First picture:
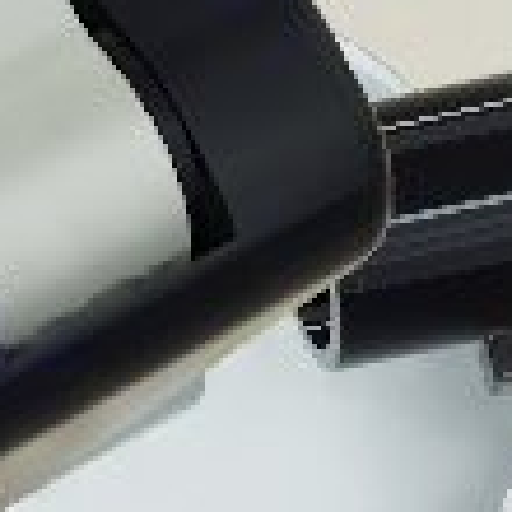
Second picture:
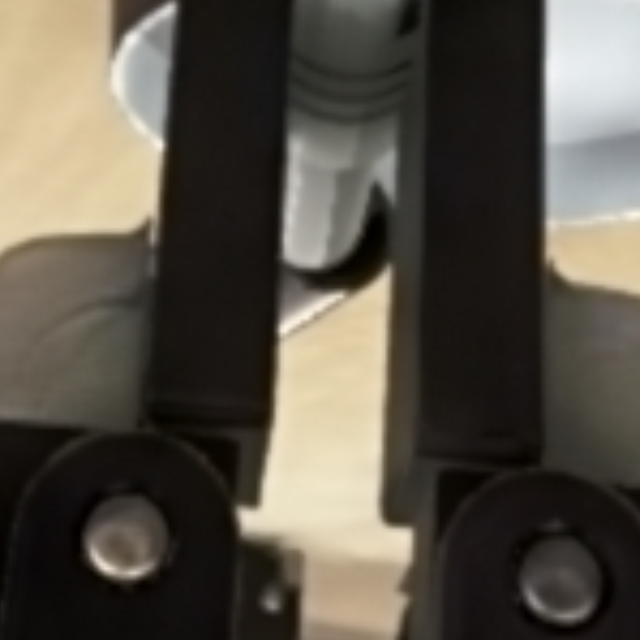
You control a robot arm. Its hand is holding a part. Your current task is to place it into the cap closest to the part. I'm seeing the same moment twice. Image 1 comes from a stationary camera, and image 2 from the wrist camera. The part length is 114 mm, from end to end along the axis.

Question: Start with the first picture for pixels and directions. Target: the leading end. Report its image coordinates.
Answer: x=152, y=326
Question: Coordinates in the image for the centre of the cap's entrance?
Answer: x=301, y=249
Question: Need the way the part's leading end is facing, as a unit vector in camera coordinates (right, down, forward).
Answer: [0.83, -0.43, 0.35]
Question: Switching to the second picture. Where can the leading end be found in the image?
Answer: x=309, y=218
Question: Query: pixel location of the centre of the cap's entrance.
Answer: x=335, y=221
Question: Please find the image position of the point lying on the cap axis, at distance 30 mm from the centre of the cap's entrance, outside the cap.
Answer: x=479, y=117
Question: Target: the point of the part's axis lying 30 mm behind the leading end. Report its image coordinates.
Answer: x=337, y=74
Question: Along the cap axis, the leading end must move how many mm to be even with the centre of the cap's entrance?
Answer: 9.7 mm
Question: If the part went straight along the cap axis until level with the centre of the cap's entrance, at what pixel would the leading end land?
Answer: x=269, y=248
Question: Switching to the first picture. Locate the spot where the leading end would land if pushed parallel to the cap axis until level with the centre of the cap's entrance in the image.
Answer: x=341, y=285
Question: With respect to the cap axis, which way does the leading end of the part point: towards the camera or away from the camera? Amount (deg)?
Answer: Away, 11°
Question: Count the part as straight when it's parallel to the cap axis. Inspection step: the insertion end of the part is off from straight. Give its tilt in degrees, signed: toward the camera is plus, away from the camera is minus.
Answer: -11°
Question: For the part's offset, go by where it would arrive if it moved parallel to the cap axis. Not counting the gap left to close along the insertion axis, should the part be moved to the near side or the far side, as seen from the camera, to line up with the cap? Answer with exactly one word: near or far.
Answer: far
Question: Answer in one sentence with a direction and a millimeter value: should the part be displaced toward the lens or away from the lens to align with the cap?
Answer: It should be displaced 7.1 mm away from the lens.
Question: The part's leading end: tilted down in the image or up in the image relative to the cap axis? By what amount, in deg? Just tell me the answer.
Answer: Up, 15°
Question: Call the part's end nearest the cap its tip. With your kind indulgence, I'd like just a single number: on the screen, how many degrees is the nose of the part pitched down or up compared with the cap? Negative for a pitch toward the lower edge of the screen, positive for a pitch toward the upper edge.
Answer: +15°
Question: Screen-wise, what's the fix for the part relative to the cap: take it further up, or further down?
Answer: Take it further up on the screen.
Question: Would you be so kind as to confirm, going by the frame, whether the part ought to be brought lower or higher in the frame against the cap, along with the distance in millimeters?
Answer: Higher, 2.1 mm
